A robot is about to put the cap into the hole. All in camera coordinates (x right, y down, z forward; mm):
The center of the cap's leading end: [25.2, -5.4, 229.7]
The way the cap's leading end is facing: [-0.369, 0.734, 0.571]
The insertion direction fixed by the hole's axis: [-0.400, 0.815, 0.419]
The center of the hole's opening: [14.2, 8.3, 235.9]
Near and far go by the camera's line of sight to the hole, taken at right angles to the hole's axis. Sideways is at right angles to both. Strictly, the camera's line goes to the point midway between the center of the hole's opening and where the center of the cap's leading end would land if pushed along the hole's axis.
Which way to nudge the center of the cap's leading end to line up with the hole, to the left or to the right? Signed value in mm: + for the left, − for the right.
3.8

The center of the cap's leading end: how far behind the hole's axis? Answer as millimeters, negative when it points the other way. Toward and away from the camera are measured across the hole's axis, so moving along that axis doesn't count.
1.9

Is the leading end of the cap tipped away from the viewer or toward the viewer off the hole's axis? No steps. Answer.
Away
